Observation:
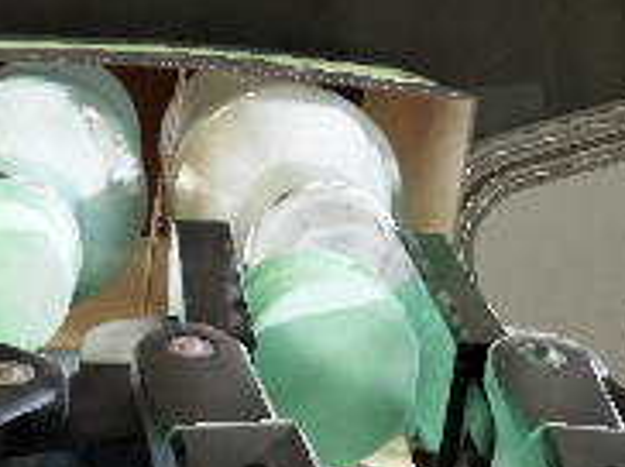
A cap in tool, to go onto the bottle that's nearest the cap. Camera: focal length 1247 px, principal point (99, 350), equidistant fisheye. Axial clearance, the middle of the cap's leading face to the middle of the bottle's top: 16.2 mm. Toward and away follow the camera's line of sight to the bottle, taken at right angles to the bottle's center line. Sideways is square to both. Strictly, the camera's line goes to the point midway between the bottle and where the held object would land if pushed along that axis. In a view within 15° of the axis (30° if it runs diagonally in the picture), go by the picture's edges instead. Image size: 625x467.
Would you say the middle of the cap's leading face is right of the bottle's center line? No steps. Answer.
no
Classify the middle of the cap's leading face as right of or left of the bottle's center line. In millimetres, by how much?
8.1 mm left
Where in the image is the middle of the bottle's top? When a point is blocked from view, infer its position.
(342, 289)
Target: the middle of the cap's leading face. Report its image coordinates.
(304, 337)
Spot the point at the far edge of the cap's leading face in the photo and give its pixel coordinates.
(344, 411)
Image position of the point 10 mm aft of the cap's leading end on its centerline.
(316, 357)
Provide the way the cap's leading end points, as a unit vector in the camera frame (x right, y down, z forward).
[0.00, -0.28, 0.96]
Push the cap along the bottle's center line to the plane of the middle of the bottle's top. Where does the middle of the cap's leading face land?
(289, 305)
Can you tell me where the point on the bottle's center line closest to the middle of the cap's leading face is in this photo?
(361, 319)
